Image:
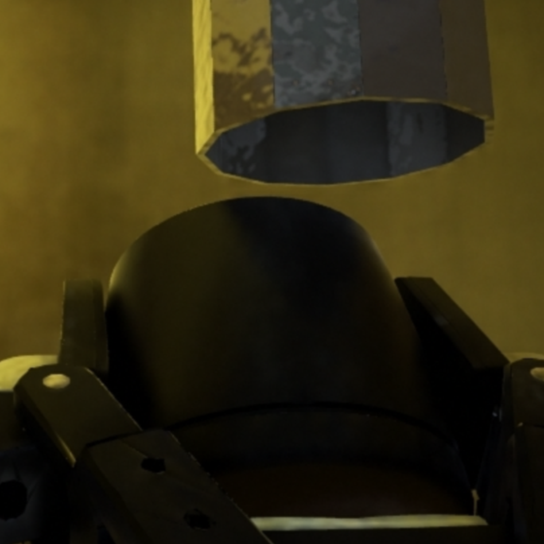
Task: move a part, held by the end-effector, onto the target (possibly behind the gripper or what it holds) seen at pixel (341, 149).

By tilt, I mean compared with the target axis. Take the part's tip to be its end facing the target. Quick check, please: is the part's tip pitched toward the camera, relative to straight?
No

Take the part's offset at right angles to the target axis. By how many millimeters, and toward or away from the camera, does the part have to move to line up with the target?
14 mm toward the camera.

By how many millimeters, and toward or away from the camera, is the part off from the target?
14 mm away from the camera.

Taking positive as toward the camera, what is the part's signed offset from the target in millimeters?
-14 mm

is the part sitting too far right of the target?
no

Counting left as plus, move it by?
-18 mm

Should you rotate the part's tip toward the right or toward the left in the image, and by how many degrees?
Toward the right, 7°

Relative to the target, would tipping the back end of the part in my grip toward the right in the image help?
No

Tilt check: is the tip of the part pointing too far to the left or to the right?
left
